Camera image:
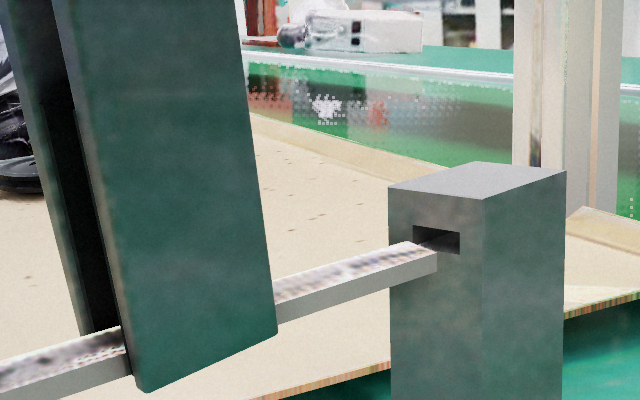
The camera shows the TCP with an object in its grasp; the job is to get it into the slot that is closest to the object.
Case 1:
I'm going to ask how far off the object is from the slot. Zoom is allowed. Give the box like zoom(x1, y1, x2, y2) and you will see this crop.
zoom(250, 90, 490, 330)
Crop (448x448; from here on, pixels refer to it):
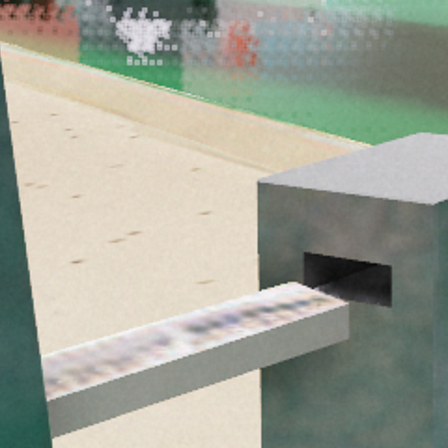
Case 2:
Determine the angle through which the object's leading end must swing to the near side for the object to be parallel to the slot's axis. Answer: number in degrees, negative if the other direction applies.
-13
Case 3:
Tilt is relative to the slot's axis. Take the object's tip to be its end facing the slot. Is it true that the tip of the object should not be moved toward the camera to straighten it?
Yes
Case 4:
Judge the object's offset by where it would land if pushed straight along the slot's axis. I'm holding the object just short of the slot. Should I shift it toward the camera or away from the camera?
I should shift it toward the camera.
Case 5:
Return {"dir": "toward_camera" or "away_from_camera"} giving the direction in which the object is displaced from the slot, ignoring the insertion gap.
{"dir": "away_from_camera"}
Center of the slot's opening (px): (346, 279)
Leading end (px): (325, 308)
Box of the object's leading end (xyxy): [293, 283, 358, 333]
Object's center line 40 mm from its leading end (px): (67, 387)
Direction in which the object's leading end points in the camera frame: [0.80, -0.20, 0.57]
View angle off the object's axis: 50°
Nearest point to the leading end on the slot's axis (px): (334, 283)
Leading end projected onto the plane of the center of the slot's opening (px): (337, 303)
